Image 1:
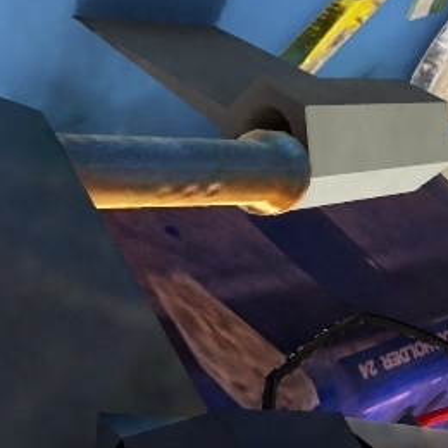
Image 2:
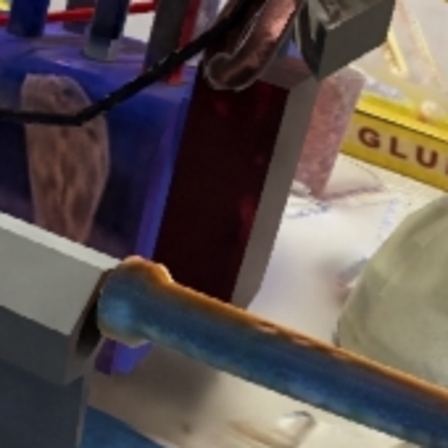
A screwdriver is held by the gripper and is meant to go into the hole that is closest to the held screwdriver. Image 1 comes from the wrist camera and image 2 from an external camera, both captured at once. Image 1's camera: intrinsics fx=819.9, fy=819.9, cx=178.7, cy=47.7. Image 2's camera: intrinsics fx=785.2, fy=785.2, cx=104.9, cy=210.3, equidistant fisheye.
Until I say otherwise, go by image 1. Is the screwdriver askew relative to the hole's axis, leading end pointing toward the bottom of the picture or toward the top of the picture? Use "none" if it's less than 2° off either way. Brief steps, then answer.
Leading end at x=277, y=172
50 mm back along its center line: x=101, y=171
If it were straight, that would be at x=44, y=196
The difference has a component of 21.1 px toward the top of the picture
At about 7.35 px/mm, that's 21.1 / 7.35 = 2.9 mm
Its rear end leans asin(2.9 / 50) = 3° that way, so its leading end points toward the bottom of the picture
So: Down
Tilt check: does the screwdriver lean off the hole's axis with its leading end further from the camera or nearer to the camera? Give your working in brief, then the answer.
Leading end at x=277, y=172
50 mm back along its center line: x=101, y=171
If it were straight, that would be at x=44, y=196
The difference has a component of 48.8 px nearer to the camera
At about 4.17 px/mm, that's 48.8 / 4.17 = 11.7 mm
Its rear end leans asin(11.7 / 50) = 14° that way, so its leading end points further from the camera
So: Further
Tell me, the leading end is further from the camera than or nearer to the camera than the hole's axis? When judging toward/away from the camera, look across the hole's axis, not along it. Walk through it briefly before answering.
Image 1: leading end at x=277, y=172, hole at x=262, y=144
Image 2: leading end at x=116, y=294, hole at x=95, y=324
Let g be the gap along the axis, d the offset away from image 1's camera, and s the offset downward in image 1
s ≈ 5.3 mm
In image 1 it looks -2.2 mm out along the axis: 0.67 g + 0.74 d - 0.02 s = -2.2
In image 2 it looks 1.2 mm out along the axis: 0.97 g + 0.25 d + 0.06 s = 1.2
Solving: g = 2.1 mm, d = -4.8 mm
So: Nearer
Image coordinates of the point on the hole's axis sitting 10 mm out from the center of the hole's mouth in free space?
x=225, y=147
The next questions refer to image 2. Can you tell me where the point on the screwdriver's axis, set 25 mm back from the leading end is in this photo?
x=243, y=345
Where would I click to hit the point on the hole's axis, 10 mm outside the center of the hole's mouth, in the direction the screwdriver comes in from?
x=146, y=345
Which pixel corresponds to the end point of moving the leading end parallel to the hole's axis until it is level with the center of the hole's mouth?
x=104, y=289
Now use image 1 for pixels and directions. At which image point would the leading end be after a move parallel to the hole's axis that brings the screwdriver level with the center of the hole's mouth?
x=285, y=171
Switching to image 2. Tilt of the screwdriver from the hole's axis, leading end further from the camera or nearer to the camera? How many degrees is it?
14° further
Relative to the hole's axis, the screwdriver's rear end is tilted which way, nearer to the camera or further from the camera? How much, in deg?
14° nearer
